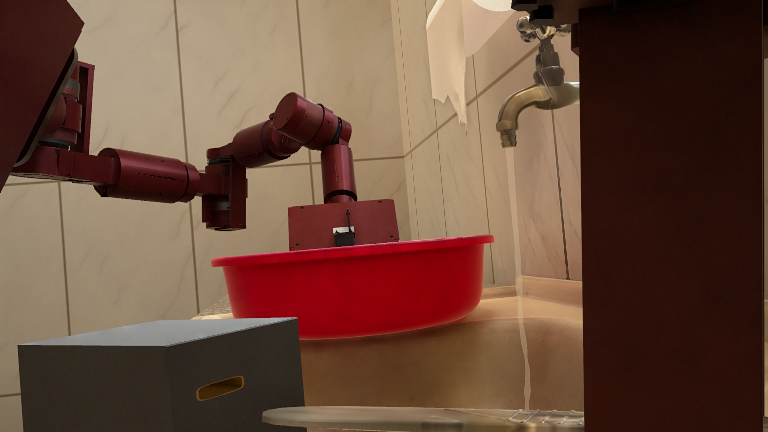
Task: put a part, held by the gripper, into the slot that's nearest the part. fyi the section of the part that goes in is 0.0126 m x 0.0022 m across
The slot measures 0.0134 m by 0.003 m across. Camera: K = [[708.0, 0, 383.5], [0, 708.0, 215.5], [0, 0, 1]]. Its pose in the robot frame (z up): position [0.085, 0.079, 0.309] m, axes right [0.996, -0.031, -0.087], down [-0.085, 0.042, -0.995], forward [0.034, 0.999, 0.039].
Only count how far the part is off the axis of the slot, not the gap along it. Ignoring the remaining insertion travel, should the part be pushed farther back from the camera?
Yes.
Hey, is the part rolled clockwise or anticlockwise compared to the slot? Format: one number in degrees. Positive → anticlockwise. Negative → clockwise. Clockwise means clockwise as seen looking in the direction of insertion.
-1
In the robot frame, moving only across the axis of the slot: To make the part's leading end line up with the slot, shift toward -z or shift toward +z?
+z
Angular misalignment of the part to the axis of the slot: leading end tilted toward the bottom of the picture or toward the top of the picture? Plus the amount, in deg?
2 deg down
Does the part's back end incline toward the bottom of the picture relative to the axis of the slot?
no
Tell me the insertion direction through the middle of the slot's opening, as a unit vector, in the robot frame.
[-0.82, 0.57, 0.00]
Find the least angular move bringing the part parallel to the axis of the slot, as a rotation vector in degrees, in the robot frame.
[1, 1, -3]
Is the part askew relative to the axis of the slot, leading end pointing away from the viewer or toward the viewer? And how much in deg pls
3 deg toward
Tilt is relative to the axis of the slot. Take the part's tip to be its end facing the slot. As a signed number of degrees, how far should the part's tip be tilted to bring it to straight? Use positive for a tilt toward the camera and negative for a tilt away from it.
-3°
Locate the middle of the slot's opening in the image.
[221, 387]
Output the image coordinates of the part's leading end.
[265, 414]
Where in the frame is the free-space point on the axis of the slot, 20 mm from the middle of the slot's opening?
[288, 391]
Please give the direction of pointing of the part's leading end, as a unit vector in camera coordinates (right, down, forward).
[-0.87, 0.11, 0.49]
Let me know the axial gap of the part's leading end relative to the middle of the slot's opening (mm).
15
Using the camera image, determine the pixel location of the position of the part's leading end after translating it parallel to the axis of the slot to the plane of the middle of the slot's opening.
[213, 410]
